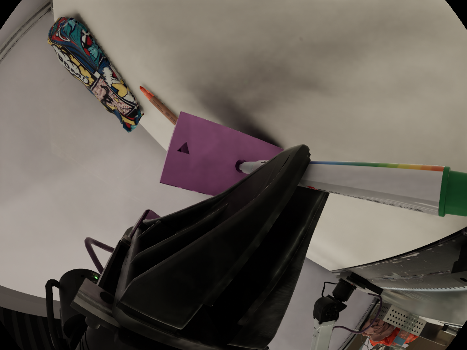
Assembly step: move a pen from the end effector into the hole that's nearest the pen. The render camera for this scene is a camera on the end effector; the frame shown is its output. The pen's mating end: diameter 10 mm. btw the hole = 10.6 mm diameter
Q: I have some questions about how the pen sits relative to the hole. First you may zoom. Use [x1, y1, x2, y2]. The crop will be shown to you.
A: [190, 110, 290, 210]
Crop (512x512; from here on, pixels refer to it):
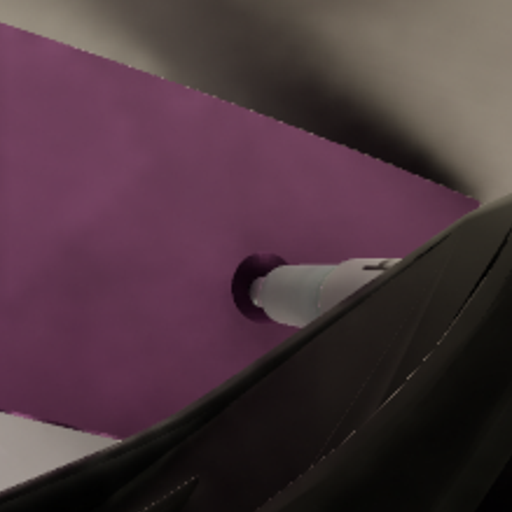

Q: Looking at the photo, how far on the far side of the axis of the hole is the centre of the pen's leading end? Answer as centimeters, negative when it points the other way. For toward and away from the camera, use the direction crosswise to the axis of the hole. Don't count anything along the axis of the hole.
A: -0.19

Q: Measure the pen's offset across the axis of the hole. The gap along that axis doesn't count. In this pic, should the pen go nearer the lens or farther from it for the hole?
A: Farther

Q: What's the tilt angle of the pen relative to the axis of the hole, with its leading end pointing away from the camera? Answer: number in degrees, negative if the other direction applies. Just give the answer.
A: +4

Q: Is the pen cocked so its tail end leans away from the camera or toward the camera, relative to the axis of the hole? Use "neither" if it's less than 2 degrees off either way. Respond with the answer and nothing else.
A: toward

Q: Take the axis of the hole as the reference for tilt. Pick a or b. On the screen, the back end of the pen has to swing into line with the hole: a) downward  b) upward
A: b
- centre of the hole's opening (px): (264, 287)
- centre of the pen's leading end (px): (254, 291)
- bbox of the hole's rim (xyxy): [231, 252, 296, 323]
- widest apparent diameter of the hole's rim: 71 px
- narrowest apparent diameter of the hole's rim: 65 px
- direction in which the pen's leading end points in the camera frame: [-0.33, -0.08, 0.94]
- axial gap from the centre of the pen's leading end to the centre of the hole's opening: 0.05 cm
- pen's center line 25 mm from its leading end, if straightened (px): (338, 286)
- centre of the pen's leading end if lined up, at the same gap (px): (266, 287)
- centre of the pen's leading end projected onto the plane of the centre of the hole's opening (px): (252, 291)
